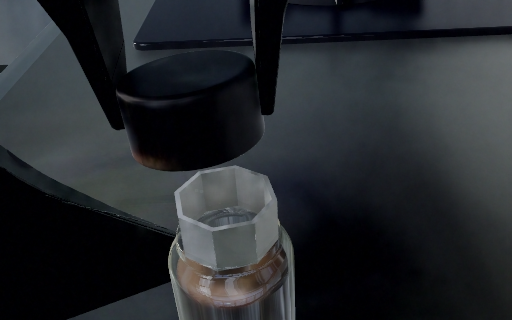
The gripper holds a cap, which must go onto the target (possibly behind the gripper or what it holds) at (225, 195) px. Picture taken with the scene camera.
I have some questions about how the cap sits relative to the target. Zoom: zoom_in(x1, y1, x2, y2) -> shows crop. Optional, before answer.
zoom_in(70, 40, 330, 300)
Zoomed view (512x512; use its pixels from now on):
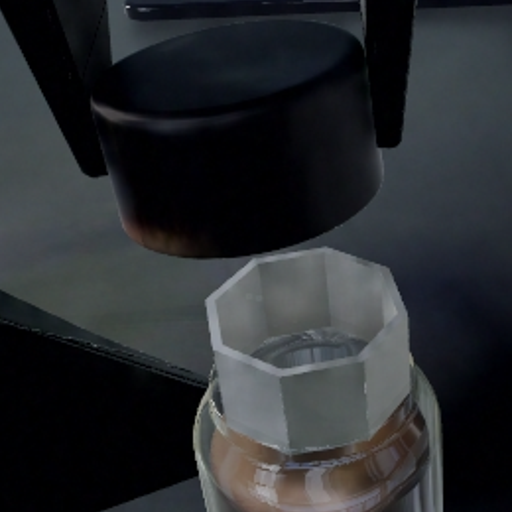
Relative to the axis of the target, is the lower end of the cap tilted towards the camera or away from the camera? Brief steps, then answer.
Lower end at (253, 192)
10 mm back along its center line: (239, 126)
If it were straight, that would be at (244, 129)
The difference has a component of 4.0 px away from the camera
At about 3.57 px/mm, that's 4.0 / 3.57 = 1.1 mm
Its rear end leans asin(1.1 / 10) = 6° that way, so its lower end points towards the camera
Answer: towards
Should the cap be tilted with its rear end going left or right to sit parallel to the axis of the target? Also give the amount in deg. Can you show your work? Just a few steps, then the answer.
Lower end at (253, 192)
10 mm back along its center line: (239, 126)
If it were straight, that would be at (244, 129)
The difference has a component of 5.3 px left
At about 7.51 px/mm, that's 5.3 / 7.51 = 0.7 mm
Its rear end leans asin(0.7 / 10) = 4° that way, so its lower end points right
Answer: 4° right
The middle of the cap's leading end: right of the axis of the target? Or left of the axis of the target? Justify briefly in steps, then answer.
Lower end at (253, 192), target at (305, 306)
Gap along the axis ≈ 21.1 mm
Pushed straight on, it lands at (269, 310)
Its miss has a component of 35.6 px left
Scale that way ≈ 6.64 px/mm
Offset = 35.6 / 6.64 = 5.4 mm
Answer: left
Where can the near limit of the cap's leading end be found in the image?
(258, 256)
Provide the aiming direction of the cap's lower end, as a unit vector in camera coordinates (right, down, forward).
[0.14, 0.86, 0.48]
